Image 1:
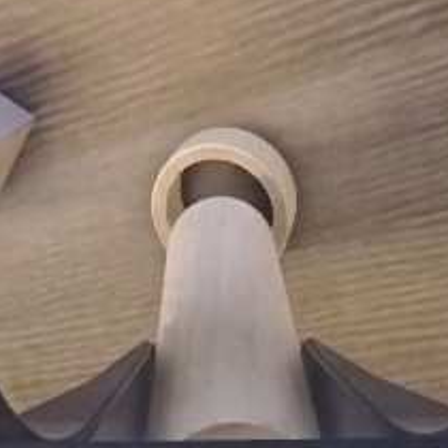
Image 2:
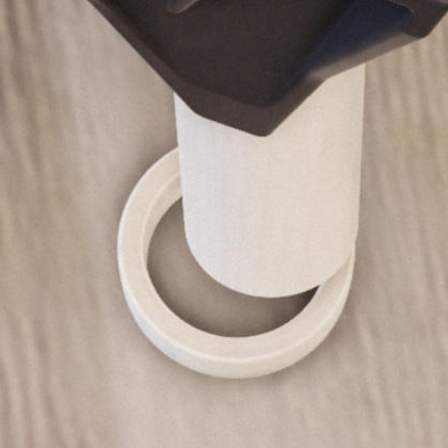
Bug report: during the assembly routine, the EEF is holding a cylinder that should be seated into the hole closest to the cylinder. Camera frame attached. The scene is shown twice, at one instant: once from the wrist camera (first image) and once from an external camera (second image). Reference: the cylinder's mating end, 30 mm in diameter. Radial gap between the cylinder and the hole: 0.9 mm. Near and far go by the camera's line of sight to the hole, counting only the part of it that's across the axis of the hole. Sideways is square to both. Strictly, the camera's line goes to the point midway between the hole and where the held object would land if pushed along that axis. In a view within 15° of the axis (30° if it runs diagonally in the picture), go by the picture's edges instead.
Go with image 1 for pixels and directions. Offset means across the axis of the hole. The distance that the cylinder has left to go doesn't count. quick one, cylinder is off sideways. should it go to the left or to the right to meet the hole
to the left
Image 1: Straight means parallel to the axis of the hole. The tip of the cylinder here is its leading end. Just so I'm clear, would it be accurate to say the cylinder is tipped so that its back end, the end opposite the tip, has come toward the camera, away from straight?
Yes
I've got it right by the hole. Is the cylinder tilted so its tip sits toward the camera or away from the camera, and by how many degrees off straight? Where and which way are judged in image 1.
Tip away from the camera, 11°
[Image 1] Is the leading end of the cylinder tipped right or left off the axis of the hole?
left
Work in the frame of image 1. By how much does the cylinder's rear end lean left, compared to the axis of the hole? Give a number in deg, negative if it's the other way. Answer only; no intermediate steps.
-12
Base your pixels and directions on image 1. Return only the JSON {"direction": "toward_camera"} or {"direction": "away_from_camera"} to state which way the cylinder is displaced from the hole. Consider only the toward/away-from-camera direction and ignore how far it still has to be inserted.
{"direction": "away_from_camera"}
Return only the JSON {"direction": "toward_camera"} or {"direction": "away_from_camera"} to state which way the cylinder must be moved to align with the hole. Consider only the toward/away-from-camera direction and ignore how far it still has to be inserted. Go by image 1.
{"direction": "toward_camera"}
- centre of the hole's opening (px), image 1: [218, 214]
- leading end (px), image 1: [221, 250]
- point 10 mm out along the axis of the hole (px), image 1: [209, 230]
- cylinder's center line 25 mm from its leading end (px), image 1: [223, 295]
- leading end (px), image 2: [271, 221]
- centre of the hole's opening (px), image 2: [235, 245]
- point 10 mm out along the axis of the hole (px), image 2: [235, 231]
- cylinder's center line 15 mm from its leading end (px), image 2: [270, 176]
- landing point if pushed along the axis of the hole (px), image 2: [270, 234]
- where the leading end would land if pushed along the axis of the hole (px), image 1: [228, 233]
